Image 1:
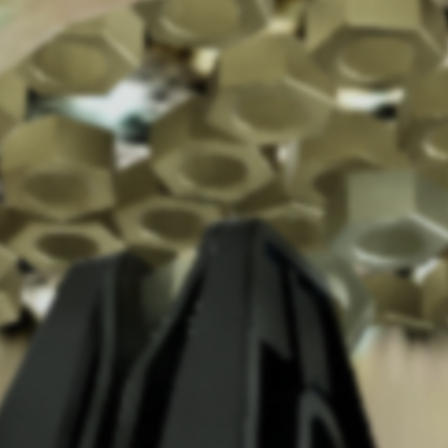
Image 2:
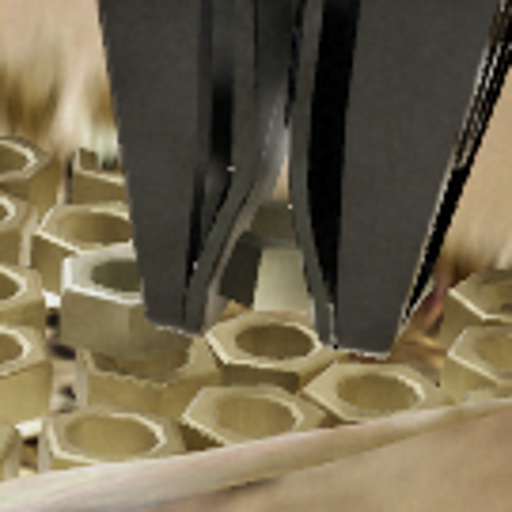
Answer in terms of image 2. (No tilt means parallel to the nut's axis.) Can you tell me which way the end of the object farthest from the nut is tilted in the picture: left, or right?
Right
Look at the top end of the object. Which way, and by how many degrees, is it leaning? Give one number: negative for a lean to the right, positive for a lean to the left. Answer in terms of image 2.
-3°
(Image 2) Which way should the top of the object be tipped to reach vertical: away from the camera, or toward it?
toward
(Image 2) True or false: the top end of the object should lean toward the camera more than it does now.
True
